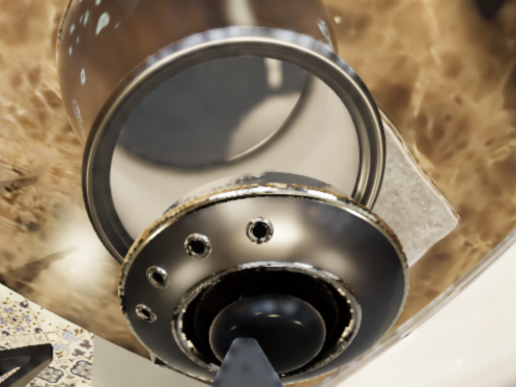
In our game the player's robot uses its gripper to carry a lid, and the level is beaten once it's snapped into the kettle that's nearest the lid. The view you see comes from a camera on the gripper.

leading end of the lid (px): (263, 272)
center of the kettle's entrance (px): (243, 190)
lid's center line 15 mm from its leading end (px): (265, 311)
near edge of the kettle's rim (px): (196, 52)
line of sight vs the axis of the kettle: 34°
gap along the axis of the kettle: 12 mm
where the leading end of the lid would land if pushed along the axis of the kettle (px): (254, 246)
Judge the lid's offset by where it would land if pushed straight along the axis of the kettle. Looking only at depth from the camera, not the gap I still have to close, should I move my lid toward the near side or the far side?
Toward the near side.
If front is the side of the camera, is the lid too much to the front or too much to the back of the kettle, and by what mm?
Too much to the back, 21 mm.
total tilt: 10°
